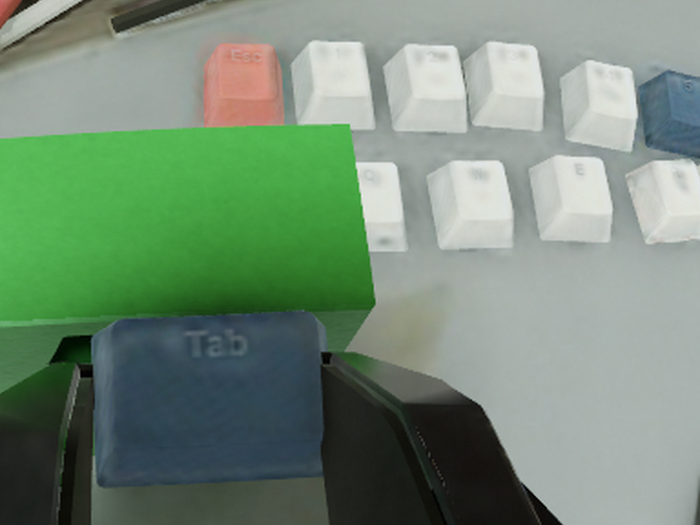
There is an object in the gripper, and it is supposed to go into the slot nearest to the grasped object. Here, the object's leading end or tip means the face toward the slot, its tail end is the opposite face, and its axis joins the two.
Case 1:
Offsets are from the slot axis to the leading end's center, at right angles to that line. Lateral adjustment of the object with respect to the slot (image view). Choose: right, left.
Left

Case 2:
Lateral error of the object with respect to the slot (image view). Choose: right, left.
Right

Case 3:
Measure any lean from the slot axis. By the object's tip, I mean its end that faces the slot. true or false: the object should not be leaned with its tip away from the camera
false

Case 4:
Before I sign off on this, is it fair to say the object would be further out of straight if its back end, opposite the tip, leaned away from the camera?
Yes

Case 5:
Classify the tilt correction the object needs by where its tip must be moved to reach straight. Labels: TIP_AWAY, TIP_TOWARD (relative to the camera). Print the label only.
TIP_AWAY

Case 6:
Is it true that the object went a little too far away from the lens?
No
